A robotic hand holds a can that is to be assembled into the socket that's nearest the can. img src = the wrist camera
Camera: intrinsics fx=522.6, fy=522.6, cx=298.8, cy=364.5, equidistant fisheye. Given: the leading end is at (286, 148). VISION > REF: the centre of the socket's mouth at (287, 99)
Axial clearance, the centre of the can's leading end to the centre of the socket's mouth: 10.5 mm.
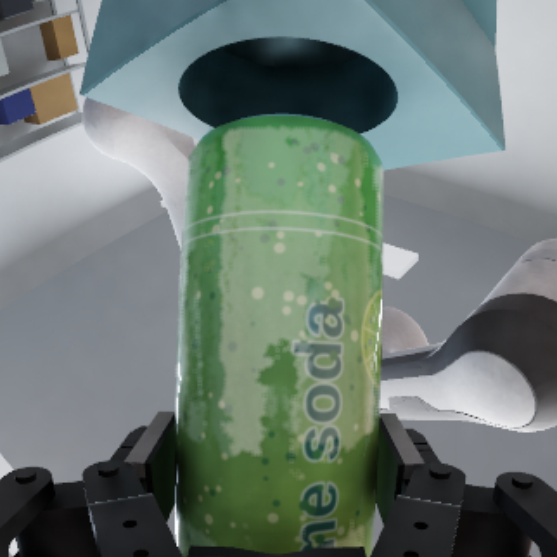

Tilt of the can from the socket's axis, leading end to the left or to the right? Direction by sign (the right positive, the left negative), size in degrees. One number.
-1
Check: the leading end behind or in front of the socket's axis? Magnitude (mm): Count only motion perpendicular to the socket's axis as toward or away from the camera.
behind, 11 mm
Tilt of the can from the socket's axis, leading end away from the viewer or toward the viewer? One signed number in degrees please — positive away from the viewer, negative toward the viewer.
0
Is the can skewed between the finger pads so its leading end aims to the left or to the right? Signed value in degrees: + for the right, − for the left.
1
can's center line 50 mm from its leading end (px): (280, 316)
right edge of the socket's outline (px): (395, 108)
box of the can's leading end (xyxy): [201, 109, 371, 177]
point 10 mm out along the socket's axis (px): (286, 130)
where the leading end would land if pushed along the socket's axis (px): (287, 117)
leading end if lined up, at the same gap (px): (285, 131)
